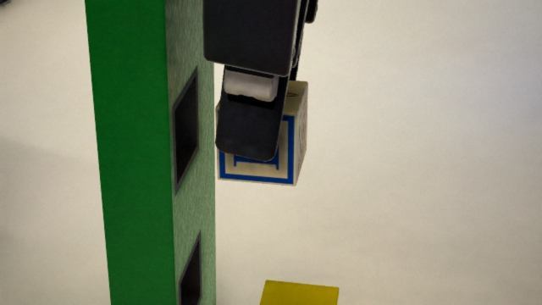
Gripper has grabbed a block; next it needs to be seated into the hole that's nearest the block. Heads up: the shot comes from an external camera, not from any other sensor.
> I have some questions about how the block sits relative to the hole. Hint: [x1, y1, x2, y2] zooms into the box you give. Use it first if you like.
[110, 0, 350, 240]
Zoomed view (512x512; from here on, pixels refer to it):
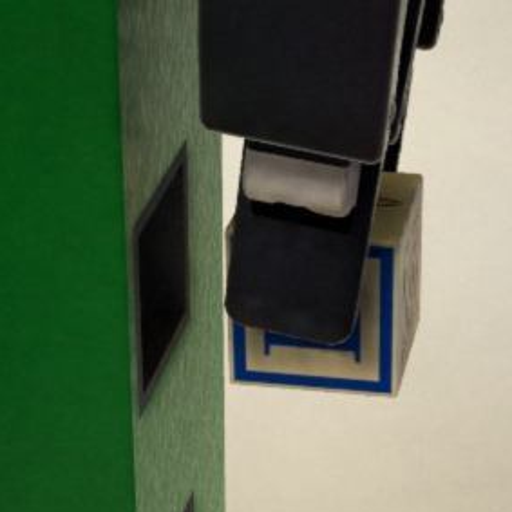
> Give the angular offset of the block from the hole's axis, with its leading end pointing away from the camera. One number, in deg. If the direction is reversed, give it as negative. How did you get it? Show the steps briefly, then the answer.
If it were straight, the block would be seen about 79° from end-on
It's seen about 78° from end-on
Its back end leans 79 - 78 = 1° closer to the camera, so its leading end points farther from the camera
So: 1
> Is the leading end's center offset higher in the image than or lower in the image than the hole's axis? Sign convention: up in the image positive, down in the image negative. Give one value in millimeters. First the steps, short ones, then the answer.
Leading end at (245, 271), hole at (163, 276)
Gap along the axis ≈ 13.4 mm
Pushed straight in, it lands at (171, 264)
Its miss has a component of 13.1 px up in the image
Scale that way ≈ 5.69 px/mm
Offset = 13.1 / 5.69 = 2.3 mm
So: 2.3
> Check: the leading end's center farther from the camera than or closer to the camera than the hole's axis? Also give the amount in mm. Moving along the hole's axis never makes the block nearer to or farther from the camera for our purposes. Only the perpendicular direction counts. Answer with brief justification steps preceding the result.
Leading end at (245, 271), hole at (163, 276)
Gap along the axis ≈ 13.4 mm
Pushed straight in, it lands at (171, 264)
Its miss has a component of 6.7 px farther from the camera
Scale that way ≈ 1.3 px/mm
Offset = 6.7 / 1.3 = 5.2 mm
So: Farther, 5.2 mm
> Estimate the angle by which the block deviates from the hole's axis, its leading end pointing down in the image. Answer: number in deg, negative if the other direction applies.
1
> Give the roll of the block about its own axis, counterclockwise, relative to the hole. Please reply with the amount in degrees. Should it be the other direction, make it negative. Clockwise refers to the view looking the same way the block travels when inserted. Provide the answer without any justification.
-2
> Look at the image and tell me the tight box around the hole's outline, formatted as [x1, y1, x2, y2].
[137, 161, 185, 395]
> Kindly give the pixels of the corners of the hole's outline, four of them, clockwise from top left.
(182, 161), (185, 310), (143, 395), (137, 237)
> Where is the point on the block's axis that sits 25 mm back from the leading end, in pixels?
(385, 281)
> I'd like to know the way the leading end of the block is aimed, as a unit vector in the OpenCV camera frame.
[-0.99, -0.08, 0.15]
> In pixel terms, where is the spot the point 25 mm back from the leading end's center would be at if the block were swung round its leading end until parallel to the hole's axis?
(385, 285)
